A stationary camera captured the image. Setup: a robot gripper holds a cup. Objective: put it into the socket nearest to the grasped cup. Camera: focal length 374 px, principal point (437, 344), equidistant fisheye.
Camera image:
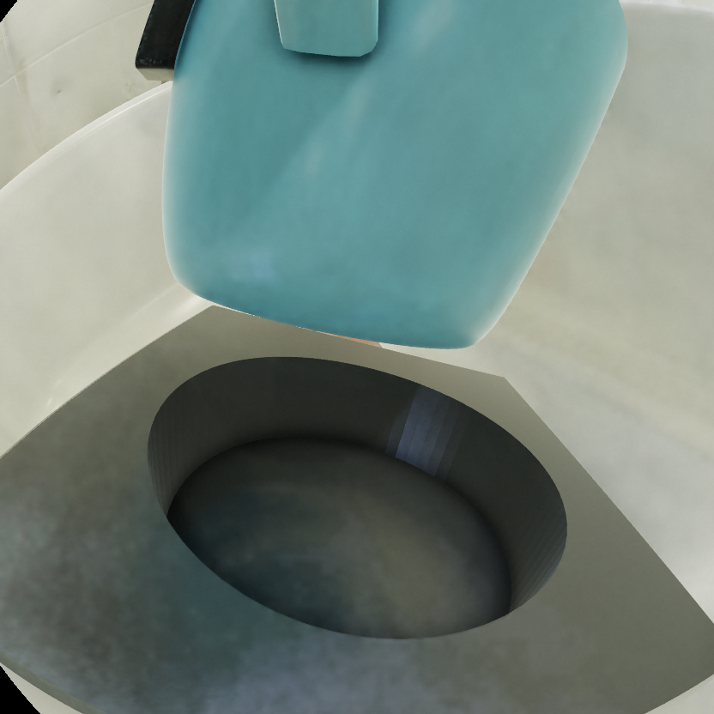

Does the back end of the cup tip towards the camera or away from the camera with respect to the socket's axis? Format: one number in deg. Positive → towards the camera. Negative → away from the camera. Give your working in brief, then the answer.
Leading end at (324, 305)
50 mm back along its center line: (388, 88)
If it were straight, that would be at (396, 80)
The difference has a component of 9.3 px away from the camera
At about 1.67 px/mm, that's 9.3 / 1.67 = 5.6 mm
Its back end leans asin(5.6 / 50) = 6° that way, so its leading end points towards the camera
So: -6
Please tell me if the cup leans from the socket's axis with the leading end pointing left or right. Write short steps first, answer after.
Leading end at (324, 305)
50 mm back along its center line: (388, 88)
If it were straight, that would be at (396, 80)
The difference has a component of 7.6 px left
At about 4.62 px/mm, that's 7.6 / 4.62 = 1.6 mm
Its back end leans asin(1.6 / 50) = 2° that way, so its leading end points right
So: right
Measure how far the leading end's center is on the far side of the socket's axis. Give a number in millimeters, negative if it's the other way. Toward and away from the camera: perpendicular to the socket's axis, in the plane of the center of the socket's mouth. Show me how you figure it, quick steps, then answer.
Leading end at (324, 305), socket at (368, 443)
Gap along the axis ≈ 20.7 mm
Pushed straight in, it lands at (305, 392)
Its miss has a component of 34.6 px away from the camera
Scale that way ≈ 2.31 px/mm
Offset = 34.6 / 2.31 = 15.0 mm
So: 15.0
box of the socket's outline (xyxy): [148, 356, 567, 639]
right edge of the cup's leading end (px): (471, 340)
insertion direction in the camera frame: [-0.30, 0.92, 0.24]
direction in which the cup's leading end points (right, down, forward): [-0.25, 0.96, 0.14]
